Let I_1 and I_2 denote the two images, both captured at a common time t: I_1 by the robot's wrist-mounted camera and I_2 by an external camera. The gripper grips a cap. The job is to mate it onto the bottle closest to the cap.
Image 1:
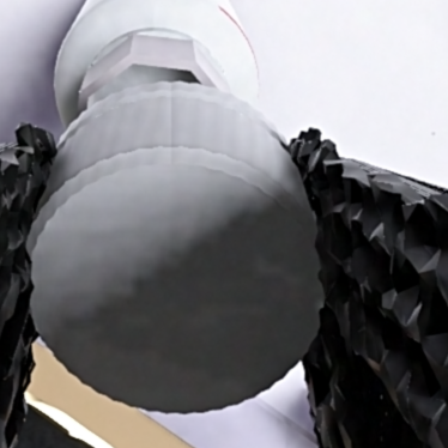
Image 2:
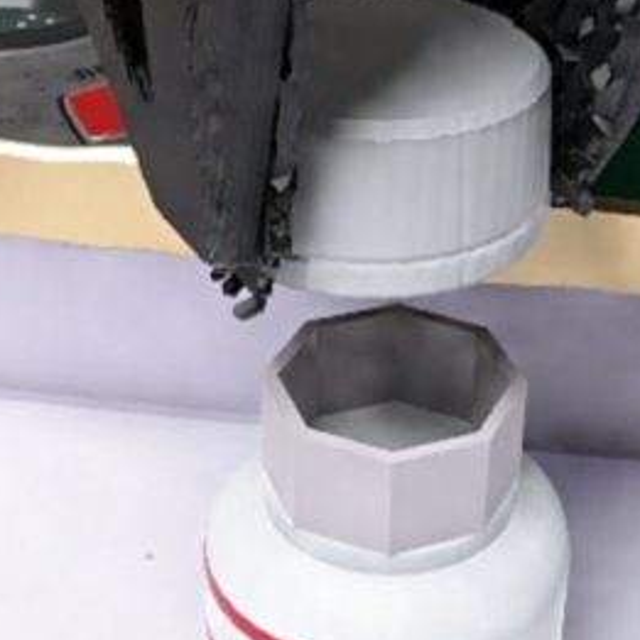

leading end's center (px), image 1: (172, 199)
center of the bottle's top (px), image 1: (154, 133)
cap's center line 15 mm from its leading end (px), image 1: (173, 293)
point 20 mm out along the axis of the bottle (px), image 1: (151, 204)
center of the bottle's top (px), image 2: (394, 378)
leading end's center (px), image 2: (376, 214)
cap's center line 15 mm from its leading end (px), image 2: (375, 53)
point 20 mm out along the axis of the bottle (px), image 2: (401, 196)
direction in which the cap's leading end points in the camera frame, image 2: [-0.07, 0.85, 0.52]
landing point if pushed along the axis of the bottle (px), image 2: (372, 386)
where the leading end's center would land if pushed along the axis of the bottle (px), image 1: (171, 132)
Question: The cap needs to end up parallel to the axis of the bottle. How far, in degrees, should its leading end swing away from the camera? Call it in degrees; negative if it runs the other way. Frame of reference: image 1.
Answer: 5
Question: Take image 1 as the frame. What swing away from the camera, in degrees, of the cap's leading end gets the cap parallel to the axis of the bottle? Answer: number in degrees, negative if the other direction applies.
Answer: 5
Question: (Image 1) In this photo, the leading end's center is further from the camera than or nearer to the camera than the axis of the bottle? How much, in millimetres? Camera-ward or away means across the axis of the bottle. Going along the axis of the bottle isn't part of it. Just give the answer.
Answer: nearer, 0.2 mm
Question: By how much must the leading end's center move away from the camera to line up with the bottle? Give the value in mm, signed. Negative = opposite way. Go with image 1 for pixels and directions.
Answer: 0.2
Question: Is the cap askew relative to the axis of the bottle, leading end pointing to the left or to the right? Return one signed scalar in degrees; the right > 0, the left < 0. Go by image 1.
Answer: 1
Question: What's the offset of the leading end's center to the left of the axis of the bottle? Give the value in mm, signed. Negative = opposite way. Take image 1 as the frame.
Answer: -2.4
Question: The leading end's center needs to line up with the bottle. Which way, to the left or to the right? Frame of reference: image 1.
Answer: left
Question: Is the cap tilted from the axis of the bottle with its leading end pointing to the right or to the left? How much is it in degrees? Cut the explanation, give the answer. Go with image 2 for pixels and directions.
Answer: right, 2 degrees
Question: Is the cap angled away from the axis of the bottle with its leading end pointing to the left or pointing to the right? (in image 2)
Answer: right
